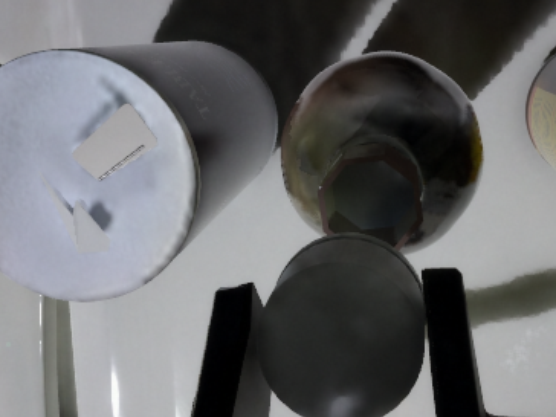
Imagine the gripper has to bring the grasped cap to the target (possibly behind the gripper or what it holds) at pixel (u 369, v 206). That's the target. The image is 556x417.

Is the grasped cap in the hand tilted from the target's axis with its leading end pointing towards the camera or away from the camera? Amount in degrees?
4° away
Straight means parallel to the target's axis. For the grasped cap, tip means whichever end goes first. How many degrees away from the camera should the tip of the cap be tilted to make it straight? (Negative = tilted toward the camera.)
-4°
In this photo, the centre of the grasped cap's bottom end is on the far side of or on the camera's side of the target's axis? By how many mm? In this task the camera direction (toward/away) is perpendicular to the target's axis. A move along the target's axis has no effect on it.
14.5 mm to the far side
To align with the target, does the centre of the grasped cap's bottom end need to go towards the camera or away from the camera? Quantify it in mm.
14.5 mm towards
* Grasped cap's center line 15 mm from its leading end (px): [343, 336]
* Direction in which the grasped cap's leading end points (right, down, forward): [0.08, -0.10, 0.99]
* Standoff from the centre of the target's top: 24.6 mm
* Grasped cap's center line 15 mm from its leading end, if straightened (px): [342, 341]
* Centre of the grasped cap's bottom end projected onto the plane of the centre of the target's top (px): [358, 264]
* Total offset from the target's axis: 14.5 mm
